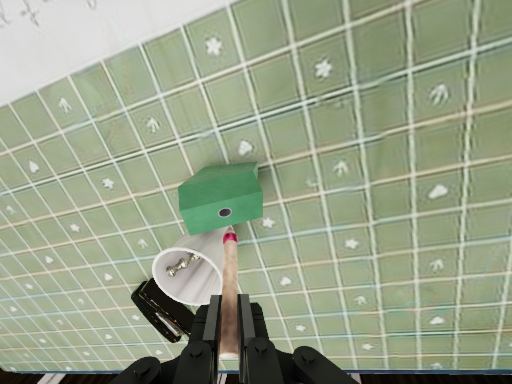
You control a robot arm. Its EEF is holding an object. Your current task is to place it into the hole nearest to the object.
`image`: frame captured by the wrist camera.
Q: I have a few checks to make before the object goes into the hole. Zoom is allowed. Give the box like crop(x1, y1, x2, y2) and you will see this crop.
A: crop(190, 160, 290, 260)
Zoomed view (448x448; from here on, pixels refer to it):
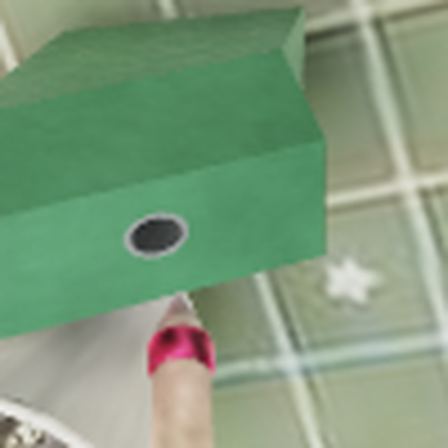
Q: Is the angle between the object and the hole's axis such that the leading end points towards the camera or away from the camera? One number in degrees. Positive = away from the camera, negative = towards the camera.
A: 3
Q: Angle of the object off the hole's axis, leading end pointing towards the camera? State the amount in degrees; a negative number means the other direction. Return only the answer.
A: -3
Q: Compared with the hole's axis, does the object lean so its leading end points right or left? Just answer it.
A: right
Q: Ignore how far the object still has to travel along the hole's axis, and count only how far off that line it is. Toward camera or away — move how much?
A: 5 mm toward the camera.
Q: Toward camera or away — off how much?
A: 5 mm away from the camera.
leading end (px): (177, 293)
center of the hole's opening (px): (156, 235)
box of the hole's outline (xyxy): [130, 217, 182, 253]
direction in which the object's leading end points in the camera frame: [-0.09, -0.66, 0.74]
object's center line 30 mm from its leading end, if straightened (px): (214, 427)
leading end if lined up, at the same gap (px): (168, 279)
